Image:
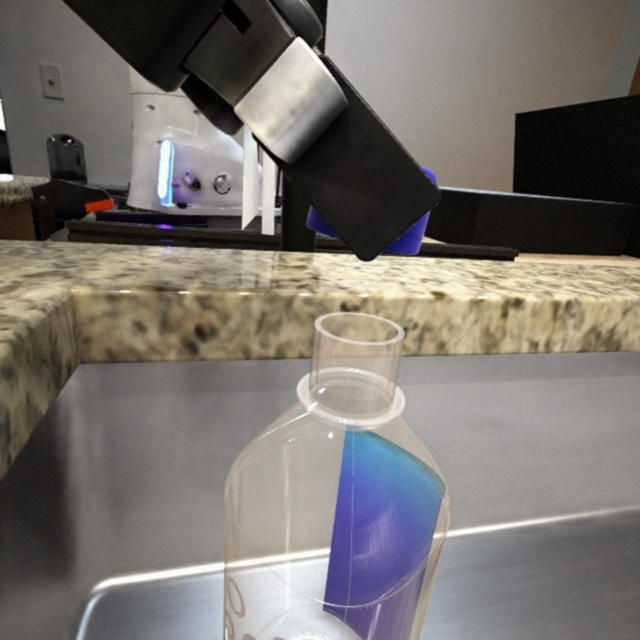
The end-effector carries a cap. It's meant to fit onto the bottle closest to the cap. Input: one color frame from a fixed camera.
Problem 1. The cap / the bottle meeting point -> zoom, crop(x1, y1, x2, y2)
crop(270, 200, 470, 400)
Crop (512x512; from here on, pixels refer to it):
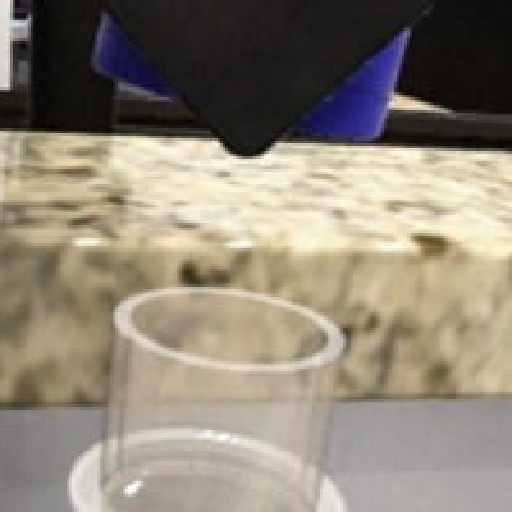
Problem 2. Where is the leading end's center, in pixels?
[234, 99]
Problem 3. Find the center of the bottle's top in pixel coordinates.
[228, 325]
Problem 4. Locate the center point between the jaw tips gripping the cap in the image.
[335, 74]
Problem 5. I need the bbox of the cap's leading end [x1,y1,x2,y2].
[92, 62, 377, 141]
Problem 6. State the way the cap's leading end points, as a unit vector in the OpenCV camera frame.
[-0.23, 0.92, 0.31]
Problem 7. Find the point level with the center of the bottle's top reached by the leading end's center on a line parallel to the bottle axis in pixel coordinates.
[208, 322]
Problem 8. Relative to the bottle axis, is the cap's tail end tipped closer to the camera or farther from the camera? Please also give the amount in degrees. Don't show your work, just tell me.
Farther, 2°
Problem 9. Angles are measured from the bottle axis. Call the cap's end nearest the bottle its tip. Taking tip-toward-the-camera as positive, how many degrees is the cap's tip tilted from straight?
2 degrees
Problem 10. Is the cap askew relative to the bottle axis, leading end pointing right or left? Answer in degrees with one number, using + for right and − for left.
-8
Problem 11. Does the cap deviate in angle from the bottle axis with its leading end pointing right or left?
Left
